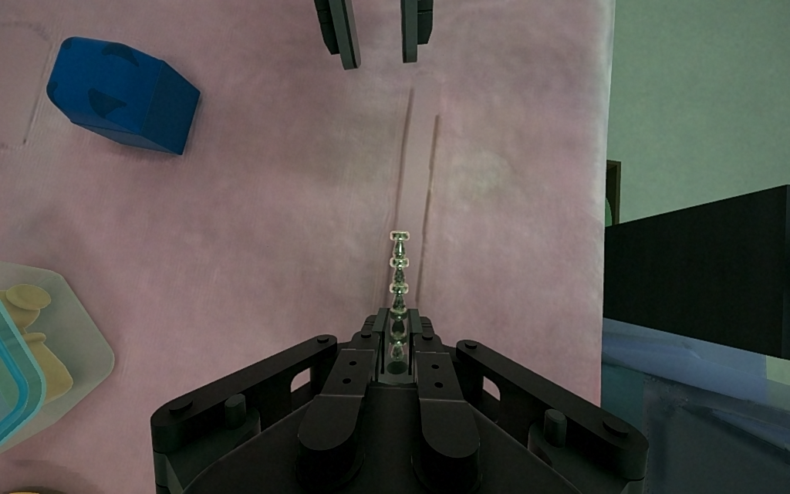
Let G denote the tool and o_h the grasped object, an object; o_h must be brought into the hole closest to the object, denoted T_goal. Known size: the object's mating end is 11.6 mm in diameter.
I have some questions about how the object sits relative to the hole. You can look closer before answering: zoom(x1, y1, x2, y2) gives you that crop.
zoom(330, 280, 440, 390)
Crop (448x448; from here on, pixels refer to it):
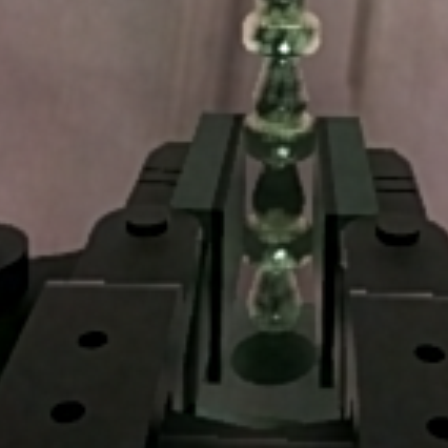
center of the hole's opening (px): (273, 356)
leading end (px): (274, 322)
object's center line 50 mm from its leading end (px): (280, 7)
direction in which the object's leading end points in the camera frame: [-0.02, 0.99, 0.10]
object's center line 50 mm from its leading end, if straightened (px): (249, 12)
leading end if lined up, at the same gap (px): (272, 343)
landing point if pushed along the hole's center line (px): (275, 335)
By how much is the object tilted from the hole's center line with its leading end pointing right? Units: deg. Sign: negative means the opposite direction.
-5
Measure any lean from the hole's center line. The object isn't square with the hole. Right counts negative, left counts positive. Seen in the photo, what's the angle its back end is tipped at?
-5°
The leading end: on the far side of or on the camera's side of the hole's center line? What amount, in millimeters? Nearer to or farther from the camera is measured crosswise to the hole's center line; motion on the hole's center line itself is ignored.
far side, 5.0 mm
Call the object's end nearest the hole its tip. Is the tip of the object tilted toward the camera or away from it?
toward
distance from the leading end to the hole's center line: 5.1 mm
